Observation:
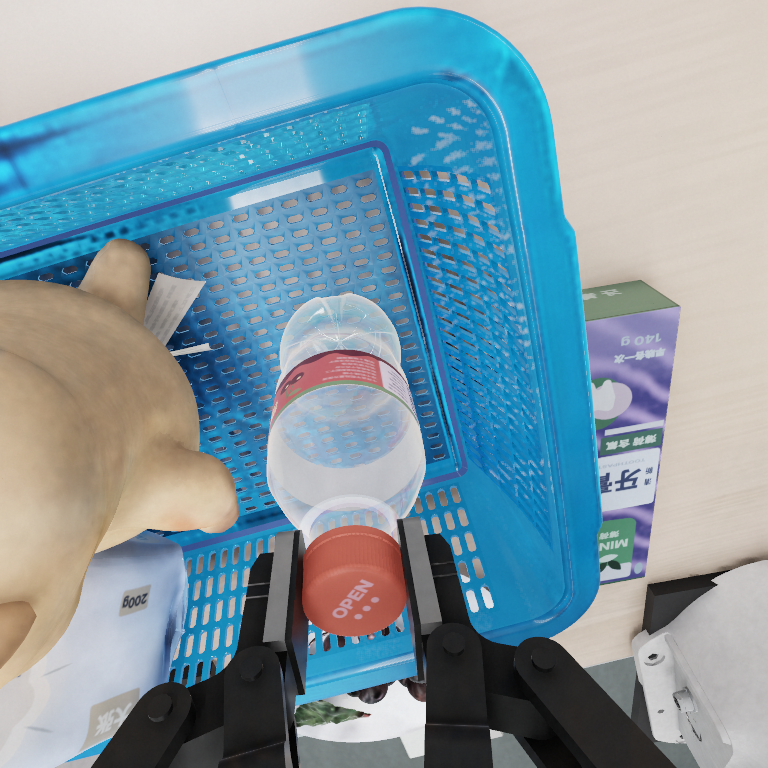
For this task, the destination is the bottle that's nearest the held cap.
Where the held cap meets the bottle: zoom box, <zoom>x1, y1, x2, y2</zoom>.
<zoom>250, 450, 480, 680</zoom>
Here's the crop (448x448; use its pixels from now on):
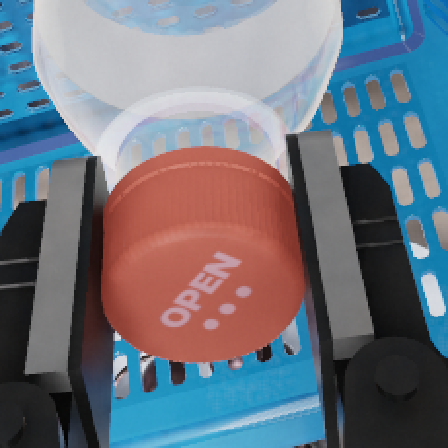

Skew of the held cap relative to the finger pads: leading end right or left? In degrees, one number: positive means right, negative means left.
0

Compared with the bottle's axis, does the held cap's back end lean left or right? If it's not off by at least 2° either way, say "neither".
neither

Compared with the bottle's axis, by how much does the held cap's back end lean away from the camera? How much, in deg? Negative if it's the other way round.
1
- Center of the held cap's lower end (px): (200,217)
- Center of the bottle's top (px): (196,172)
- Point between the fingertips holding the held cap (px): (200,220)
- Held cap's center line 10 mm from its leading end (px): (203,272)
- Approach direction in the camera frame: [-0.09, -0.48, 0.87]
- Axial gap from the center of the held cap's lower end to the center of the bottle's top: 9.2 mm
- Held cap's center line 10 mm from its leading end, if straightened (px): (204,271)
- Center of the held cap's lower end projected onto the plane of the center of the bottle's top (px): (198,173)
